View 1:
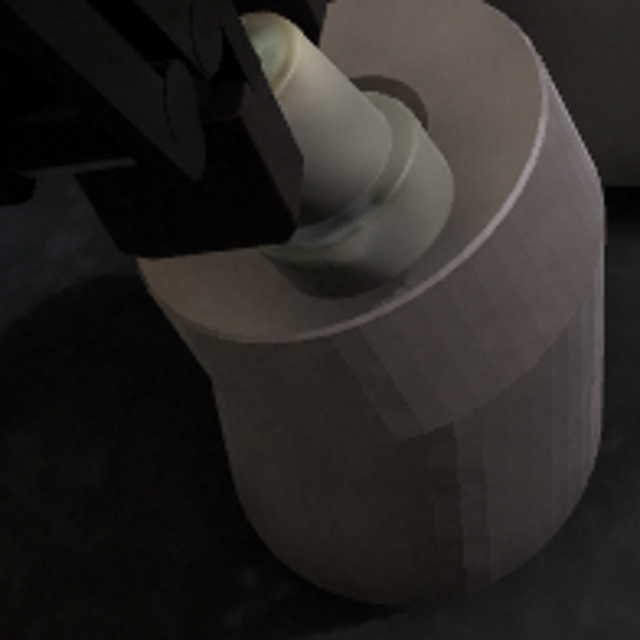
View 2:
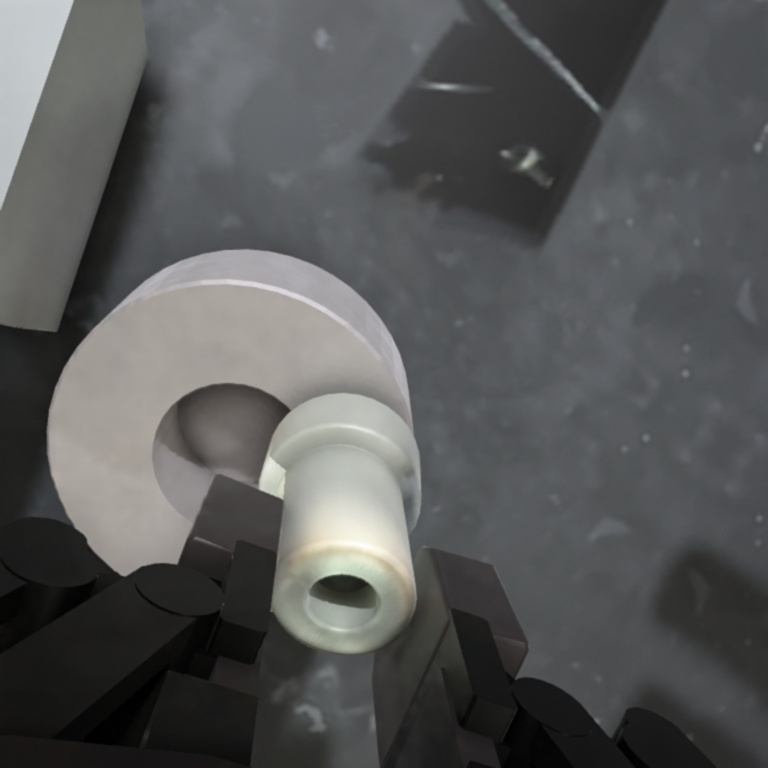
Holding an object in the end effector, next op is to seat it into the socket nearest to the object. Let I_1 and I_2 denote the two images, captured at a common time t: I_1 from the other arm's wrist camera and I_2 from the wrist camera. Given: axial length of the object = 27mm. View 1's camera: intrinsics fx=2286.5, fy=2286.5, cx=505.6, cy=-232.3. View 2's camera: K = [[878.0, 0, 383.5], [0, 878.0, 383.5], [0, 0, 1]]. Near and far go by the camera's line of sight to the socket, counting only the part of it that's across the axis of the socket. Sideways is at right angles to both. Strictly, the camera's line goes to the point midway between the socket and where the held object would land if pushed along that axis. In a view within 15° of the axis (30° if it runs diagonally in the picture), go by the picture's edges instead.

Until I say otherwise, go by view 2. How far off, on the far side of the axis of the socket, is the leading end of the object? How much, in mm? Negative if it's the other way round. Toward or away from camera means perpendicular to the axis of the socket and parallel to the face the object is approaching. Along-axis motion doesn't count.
-4
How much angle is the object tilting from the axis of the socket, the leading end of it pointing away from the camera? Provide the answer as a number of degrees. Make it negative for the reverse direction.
-3.4
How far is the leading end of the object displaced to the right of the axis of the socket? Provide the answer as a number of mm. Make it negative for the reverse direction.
15
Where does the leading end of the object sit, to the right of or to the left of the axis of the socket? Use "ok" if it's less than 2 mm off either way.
right
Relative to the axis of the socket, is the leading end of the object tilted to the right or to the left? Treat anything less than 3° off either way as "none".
none
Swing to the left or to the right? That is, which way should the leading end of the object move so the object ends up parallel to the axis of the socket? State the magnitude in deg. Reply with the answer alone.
left, 1.1°
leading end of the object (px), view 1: (365, 220)
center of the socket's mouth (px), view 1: (334, 150)
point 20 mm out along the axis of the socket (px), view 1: (259, 27)
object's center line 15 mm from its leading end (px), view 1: (299, 126)
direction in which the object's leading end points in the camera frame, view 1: [0.40, 0.73, 0.55]
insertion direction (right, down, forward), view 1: [0.35, 0.74, 0.58]
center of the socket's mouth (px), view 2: (231, 460)
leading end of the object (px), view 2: (343, 463)
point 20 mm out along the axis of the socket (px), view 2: (205, 535)
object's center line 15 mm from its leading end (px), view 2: (336, 525)
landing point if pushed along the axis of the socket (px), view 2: (344, 454)
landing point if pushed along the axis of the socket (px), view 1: (376, 238)
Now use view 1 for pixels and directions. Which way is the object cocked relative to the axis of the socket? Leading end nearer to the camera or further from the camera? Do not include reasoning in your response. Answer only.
nearer
